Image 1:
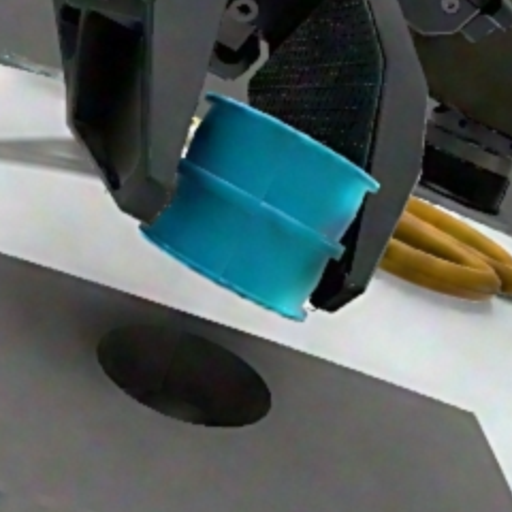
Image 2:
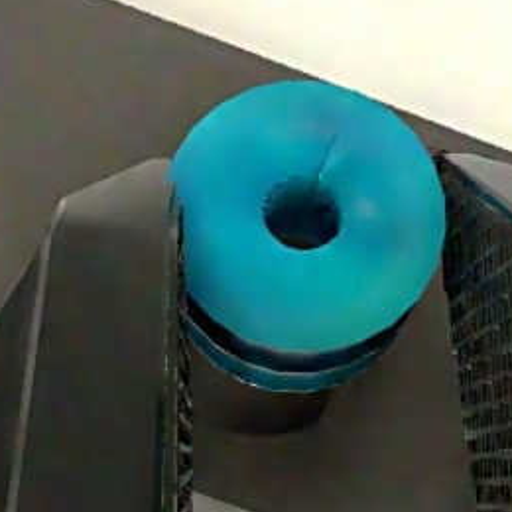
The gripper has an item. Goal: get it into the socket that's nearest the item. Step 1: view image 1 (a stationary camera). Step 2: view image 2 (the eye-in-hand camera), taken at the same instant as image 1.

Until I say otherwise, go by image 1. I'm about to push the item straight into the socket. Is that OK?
No. Swing the item's rear end 9 degrees left and 12 degrees toward the camera, pivoting on its lower end. Then guide it straight in.
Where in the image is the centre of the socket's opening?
(185, 371)
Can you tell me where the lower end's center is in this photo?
(222, 272)
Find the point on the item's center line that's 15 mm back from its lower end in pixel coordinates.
(288, 149)
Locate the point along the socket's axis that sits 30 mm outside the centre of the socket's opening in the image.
(275, 121)
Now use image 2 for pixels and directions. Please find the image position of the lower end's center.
(291, 270)
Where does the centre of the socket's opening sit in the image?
(255, 323)
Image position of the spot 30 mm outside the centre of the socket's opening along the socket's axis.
(354, 180)
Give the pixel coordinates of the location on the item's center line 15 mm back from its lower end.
(302, 216)
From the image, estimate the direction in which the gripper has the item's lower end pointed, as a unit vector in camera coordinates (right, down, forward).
[0.00, 0.35, 0.94]
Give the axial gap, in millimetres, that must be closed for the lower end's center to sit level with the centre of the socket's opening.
13 mm
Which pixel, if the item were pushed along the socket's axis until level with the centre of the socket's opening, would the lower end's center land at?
(255, 323)
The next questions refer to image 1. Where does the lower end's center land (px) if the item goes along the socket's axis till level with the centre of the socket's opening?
(185, 371)
